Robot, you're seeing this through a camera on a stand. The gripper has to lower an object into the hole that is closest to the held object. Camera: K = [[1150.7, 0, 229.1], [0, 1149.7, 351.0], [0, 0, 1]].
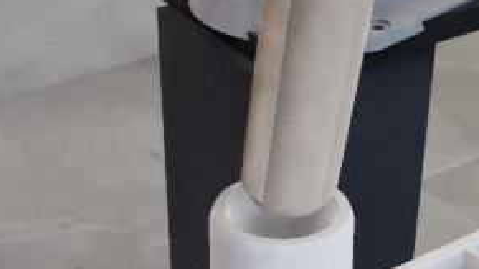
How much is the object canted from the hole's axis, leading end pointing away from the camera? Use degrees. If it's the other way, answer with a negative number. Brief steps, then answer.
If it were straight, the object would be seen about 59° from end-on
It's seen about 58° from end-on
Its top leans 59 - 58 = 1° nearer to the camera, so its leading end points further from the camera
=> 1
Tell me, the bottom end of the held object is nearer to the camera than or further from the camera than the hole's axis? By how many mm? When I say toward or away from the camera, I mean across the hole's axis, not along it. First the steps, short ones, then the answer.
Leading end at (284, 196), hole at (281, 207)
Gap along the axis ≈ 2.2 mm
Pushed straight in, it lands at (283, 210)
Its miss has a component of 2.6 px nearer to the camera
Scale that way ≈ 3.83 px/mm
Offset = 2.6 / 3.83 = 0.7 mm
=> Nearer, 0.7 mm
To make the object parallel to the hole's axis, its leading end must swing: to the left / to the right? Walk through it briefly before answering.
Leading end at (284, 196)
20 mm back along its center line: (303, 62)
If it were straight, that would be at (286, 59)
The difference has a component of 17.1 px to the right
At about 7.95 px/mm, that's 17.1 / 7.95 = 2.2 mm
Its top leans asin(2.2 / 20) = 6° that way, so its leading end points to the left
=> Right
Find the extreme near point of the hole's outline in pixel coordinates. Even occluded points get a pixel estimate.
(281, 238)
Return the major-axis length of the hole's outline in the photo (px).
110 px
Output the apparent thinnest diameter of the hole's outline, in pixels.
57 px
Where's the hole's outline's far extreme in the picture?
(282, 179)
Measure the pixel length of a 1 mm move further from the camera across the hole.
3.8
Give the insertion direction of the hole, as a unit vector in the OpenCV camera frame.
[0.01, 0.78, 0.63]
